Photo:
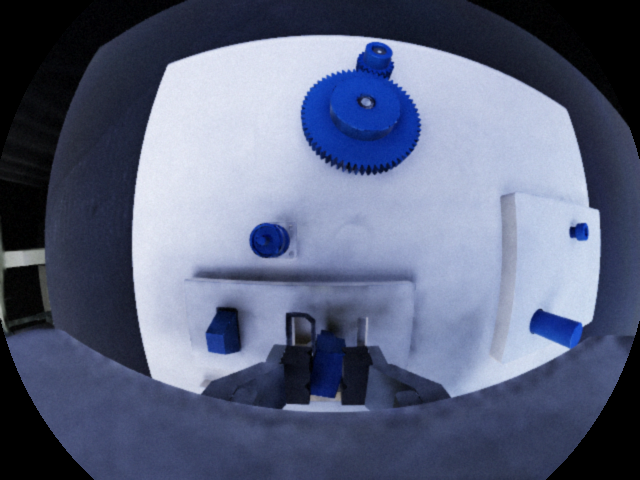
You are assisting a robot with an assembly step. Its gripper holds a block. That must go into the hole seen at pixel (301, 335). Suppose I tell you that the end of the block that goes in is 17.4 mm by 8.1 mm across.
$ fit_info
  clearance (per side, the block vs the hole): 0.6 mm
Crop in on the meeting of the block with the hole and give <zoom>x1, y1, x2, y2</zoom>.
<zoom>270, 280, 390, 400</zoom>
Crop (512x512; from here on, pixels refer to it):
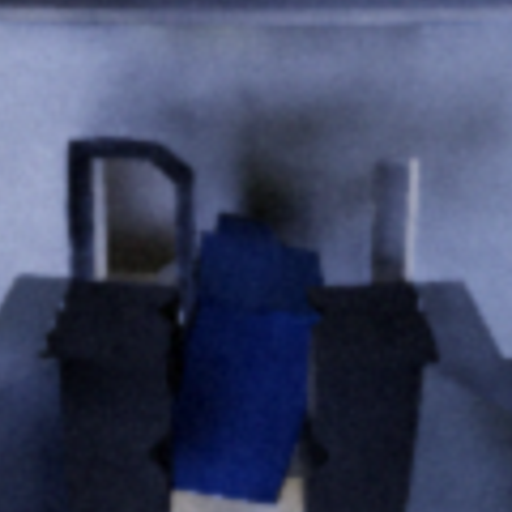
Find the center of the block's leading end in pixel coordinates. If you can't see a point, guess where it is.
(238, 288)
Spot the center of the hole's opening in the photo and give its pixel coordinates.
(134, 236)
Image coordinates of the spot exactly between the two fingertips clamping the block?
(239, 342)
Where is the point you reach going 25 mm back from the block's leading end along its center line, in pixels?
(238, 405)
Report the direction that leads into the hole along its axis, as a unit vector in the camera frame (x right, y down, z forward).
[0.02, 0.01, 1.00]
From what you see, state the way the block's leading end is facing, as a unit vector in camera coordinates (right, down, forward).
[0.03, 0.03, 1.00]
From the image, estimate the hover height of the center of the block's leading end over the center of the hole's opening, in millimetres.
2.0 mm
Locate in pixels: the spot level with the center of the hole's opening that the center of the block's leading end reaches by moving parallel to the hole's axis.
(238, 280)
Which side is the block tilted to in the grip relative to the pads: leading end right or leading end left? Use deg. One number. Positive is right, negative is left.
0
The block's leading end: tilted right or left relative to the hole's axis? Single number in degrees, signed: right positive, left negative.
1
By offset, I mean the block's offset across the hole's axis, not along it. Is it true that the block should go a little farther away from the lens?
No
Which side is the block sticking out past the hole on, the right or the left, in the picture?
right
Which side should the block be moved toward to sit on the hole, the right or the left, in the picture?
left
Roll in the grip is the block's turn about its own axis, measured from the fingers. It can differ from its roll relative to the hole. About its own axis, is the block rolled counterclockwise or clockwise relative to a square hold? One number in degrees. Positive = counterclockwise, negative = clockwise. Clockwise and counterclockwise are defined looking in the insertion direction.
-11
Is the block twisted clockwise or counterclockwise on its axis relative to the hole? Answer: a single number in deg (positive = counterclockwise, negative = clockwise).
-11
